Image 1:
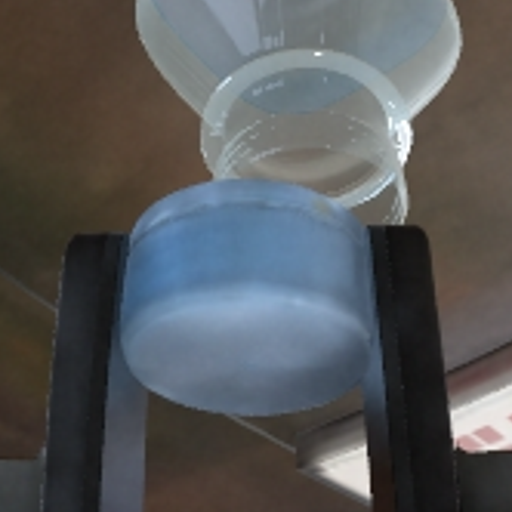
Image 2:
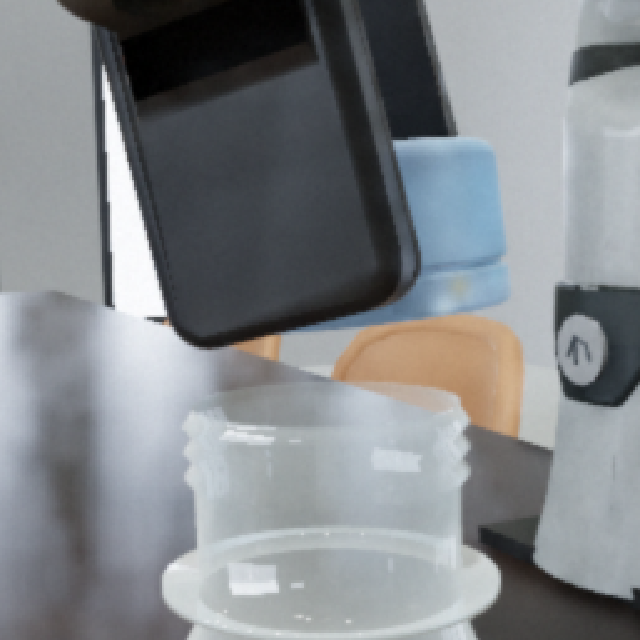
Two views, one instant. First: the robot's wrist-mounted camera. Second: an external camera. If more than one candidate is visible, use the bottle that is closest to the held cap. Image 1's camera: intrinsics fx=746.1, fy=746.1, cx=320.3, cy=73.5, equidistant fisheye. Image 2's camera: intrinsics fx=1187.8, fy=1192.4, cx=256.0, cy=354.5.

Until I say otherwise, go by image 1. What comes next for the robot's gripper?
Swing the held cap's back end 5° closer to the camera, pivoting on its leading end. Shift the held cap 8 mm right and 1 mm farther from the camera. Then push it straight on.
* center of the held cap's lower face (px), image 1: (250, 257)
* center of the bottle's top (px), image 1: (310, 216)
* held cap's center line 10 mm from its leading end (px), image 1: (248, 324)
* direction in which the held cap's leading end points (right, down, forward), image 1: [-0.04, -0.63, 0.77]
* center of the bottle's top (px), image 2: (324, 408)
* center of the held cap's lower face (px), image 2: (353, 316)
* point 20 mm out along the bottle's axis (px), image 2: (319, 194)
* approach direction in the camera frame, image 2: [0.03, 0.99, 0.13]
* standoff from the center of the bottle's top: 8 mm
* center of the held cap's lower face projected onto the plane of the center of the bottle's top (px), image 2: (355, 395)
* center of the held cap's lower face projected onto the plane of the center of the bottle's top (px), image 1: (251, 213)
